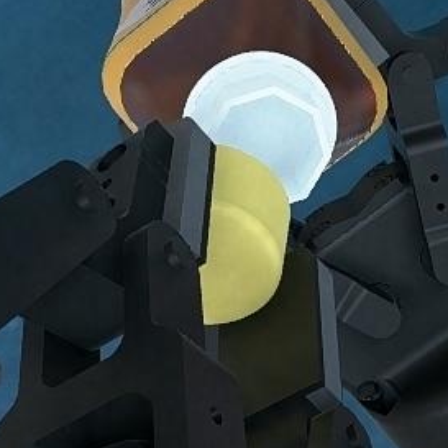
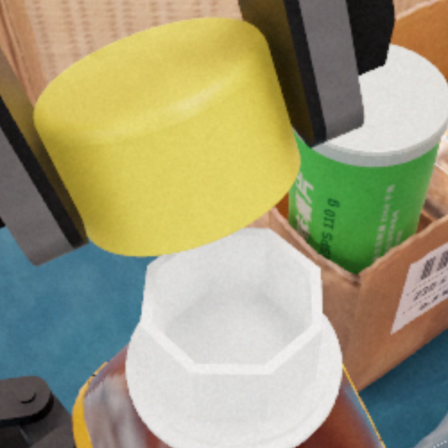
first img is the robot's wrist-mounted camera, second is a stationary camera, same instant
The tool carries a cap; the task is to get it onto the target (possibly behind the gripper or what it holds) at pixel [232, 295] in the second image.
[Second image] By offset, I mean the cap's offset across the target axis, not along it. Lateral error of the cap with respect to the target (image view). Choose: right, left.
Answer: Left
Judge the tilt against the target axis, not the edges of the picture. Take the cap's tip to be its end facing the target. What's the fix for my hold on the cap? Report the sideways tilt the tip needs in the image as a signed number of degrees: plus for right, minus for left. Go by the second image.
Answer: -15°
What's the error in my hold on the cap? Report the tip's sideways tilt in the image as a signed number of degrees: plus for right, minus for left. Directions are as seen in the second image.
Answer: 15°
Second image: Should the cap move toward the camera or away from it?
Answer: toward
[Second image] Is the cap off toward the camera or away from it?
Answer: away
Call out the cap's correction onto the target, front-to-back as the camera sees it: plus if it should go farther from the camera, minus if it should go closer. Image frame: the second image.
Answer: -14.1 mm
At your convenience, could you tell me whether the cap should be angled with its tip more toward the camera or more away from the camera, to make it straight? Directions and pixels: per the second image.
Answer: Away
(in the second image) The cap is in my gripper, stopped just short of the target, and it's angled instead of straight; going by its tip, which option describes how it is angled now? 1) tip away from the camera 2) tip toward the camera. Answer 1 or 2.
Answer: 2
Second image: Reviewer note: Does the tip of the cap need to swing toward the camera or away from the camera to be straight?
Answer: The tip needs to swing 17° away from the camera.
